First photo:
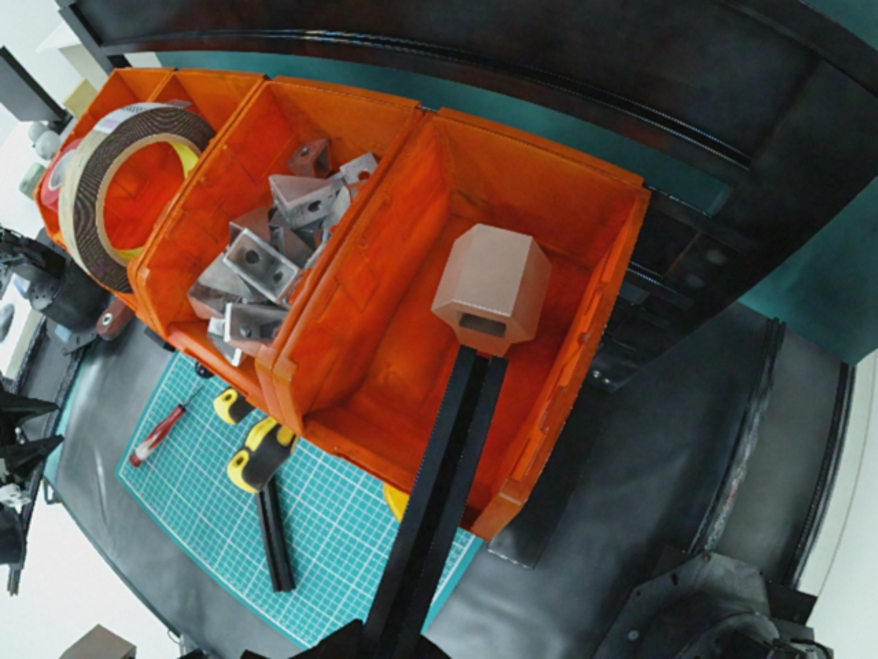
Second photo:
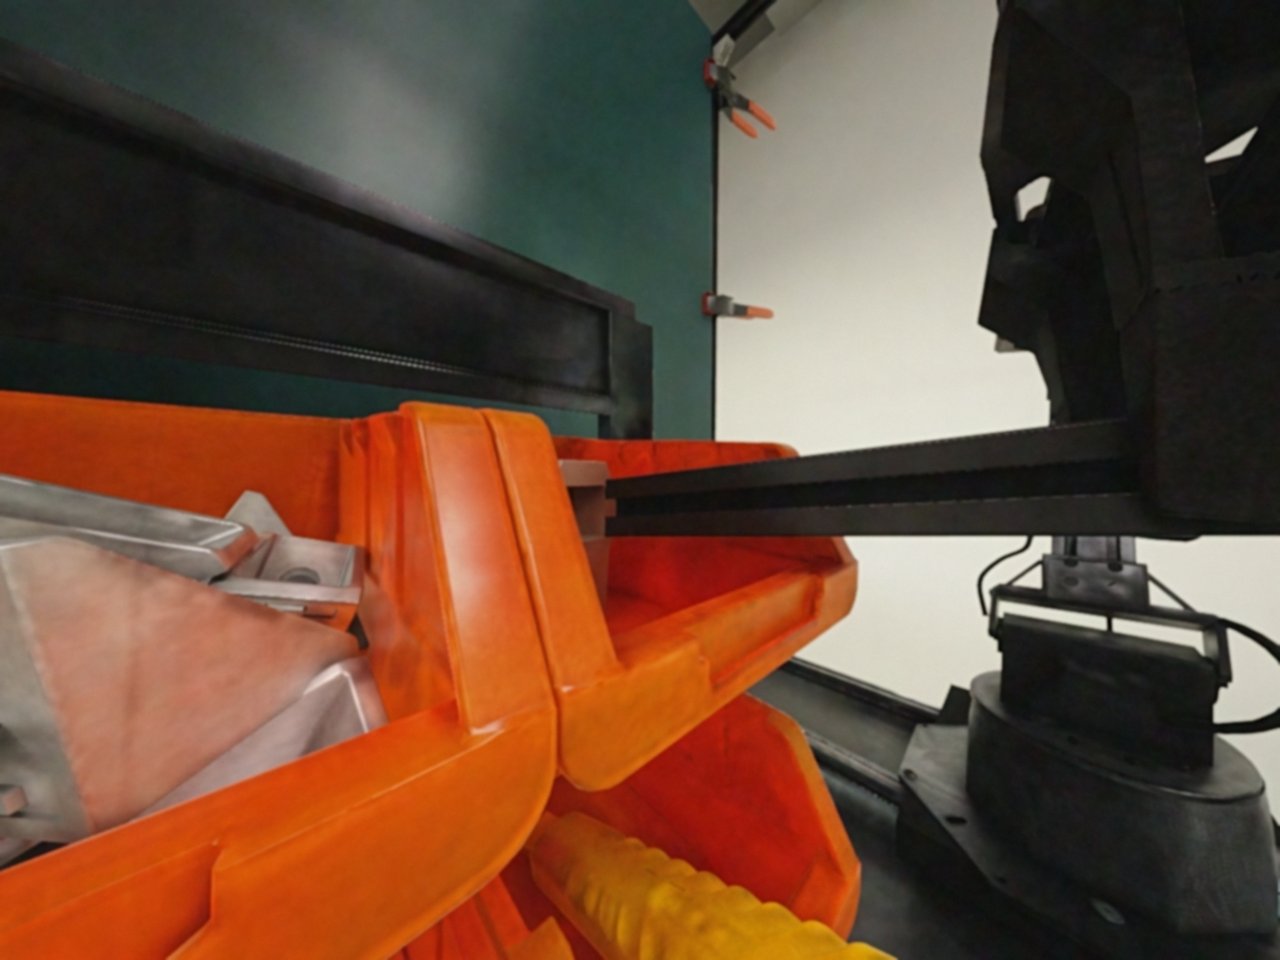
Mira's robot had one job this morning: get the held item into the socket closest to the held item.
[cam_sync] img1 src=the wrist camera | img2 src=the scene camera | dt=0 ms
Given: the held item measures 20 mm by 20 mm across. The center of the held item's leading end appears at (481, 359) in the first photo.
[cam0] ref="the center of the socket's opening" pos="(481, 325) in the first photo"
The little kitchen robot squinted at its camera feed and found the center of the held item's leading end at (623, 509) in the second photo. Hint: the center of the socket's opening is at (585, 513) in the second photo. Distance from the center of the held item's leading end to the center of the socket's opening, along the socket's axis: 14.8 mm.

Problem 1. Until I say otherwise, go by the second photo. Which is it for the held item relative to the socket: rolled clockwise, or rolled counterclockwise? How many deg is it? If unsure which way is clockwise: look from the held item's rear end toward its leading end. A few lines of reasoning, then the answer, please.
Across its leading end, its midline runs from (623, 537) to (623, 482)
Matched to the socket, that would run from (625, 537) to (621, 482)
So it's rolled about 7° clockwise
Final answer: Clockwise, 7 degrees

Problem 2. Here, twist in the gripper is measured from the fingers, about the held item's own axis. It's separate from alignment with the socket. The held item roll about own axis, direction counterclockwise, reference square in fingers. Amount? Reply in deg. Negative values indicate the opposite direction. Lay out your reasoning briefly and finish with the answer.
Across its leading end, its midline runs from (623, 537) to (623, 482)
Square in the fingers, that would run from (620, 537) to (626, 483)
So it's rolled about 9° counterclockwise
Final answer: 9

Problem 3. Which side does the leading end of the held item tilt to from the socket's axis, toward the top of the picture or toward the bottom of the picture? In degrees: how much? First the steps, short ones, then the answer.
Leading end at (623, 509)
50 mm back along its center line: (759, 501)
If it were straight, that would be at (759, 520)
The difference has a component of 18.7 px toward the top of the picture
At about 3.53 px/mm, that's 18.7 / 3.53 = 5.3 mm
Its rear end leans asin(5.3 / 50) = 6° that way, so its leading end points toward the bottom of the picture
Final answer: Down, 6 degrees

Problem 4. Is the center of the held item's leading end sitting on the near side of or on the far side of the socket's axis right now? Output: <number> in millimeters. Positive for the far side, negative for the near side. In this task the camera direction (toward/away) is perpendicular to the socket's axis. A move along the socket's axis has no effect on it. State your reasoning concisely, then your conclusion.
The second photo: leading end at (623, 509), socket at (585, 513)
The first photo: leading end at (481, 359), socket at (481, 325)
Let g be the gap along the axis, d the offset away from the second photo's camera, and s the offset downward in the second photo
s ≈ -2.8 mm
In the second photo it looks 13.3 mm out along the axis: 0.71 g + 0.7 d + 0.01 s = 13.3
In the first photo it looks 4.1 mm across the axis (right is positive): 1.0 d - 0.04 s = 4.1
Solving: g = 14.8 mm, d = 4.0 mm
Final answer: 4.0

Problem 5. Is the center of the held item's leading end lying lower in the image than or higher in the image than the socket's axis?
Higher

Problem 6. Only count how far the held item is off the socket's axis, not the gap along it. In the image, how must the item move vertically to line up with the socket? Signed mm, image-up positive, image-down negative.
-2.8 mm

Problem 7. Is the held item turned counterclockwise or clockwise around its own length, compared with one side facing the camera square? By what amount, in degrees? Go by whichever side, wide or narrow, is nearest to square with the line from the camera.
Clockwise, 5 degrees
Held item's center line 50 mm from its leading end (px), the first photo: (443, 478)
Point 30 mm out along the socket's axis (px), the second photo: (650, 520)
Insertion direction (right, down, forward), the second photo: [-0.80, -0.02, 0.60]
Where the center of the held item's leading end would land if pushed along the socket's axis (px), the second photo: (593, 507)
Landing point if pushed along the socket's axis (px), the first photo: (491, 326)

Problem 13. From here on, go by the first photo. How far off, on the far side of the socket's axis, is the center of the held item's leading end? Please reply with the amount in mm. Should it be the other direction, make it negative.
-2.6

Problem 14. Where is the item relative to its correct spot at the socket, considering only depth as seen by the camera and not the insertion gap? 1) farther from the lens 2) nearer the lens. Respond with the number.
2

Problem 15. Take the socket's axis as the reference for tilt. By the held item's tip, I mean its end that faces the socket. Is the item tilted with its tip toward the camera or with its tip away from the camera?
It's tilted 6° with its tip away from the camera.
